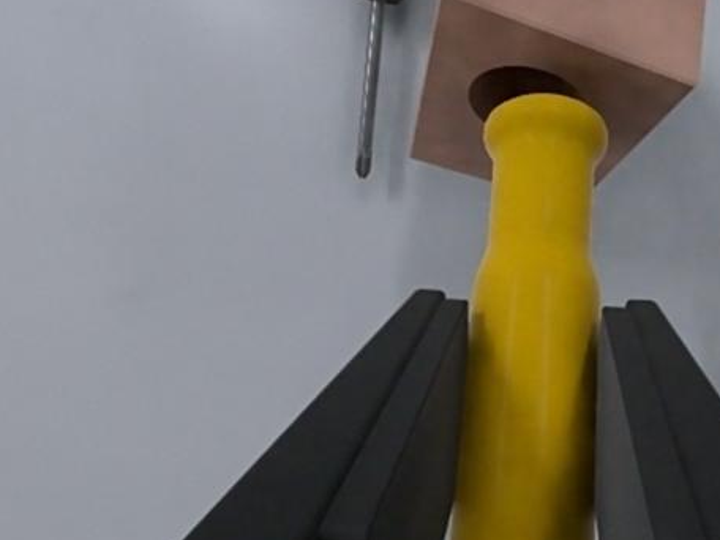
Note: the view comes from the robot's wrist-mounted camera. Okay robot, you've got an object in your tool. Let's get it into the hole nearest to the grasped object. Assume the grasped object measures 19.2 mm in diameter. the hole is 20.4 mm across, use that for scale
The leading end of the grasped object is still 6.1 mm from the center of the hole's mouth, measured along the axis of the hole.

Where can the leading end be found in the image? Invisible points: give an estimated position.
(546, 127)
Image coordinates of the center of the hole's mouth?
(528, 107)
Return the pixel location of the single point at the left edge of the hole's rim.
(468, 95)
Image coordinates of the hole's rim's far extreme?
(523, 139)
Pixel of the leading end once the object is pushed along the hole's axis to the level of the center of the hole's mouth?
(552, 95)
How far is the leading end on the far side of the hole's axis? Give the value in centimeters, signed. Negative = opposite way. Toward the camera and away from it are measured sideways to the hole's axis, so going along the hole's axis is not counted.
-0.5
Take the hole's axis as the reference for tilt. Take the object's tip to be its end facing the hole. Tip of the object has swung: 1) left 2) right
1
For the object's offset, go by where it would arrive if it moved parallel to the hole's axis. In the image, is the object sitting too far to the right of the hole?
Yes
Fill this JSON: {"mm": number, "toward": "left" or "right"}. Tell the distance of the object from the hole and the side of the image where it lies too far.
{"mm": 3, "toward": "right"}
